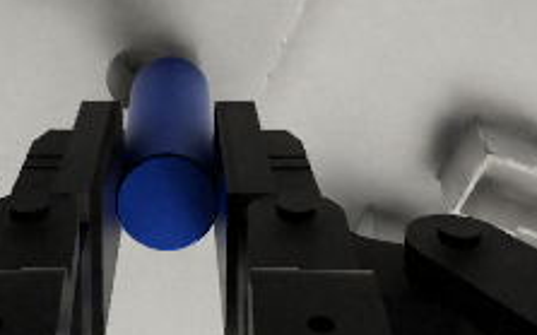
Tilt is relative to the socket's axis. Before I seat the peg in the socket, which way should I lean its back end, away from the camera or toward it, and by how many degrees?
Away from the camera, by 14 degrees.

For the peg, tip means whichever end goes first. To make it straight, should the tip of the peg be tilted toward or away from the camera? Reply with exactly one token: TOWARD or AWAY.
TOWARD

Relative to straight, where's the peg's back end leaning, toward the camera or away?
It's leaning toward the camera.

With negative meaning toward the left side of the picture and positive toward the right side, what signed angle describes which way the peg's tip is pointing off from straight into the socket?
-2°

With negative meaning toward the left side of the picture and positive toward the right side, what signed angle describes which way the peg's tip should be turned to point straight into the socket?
+2°

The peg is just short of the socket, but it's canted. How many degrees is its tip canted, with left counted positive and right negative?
+2°

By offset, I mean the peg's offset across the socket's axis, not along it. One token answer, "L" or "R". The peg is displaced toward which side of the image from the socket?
R

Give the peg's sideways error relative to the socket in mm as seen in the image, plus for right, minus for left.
+5.5 mm

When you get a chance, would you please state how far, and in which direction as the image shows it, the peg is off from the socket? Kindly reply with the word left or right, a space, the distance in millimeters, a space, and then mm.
right 5.5 mm
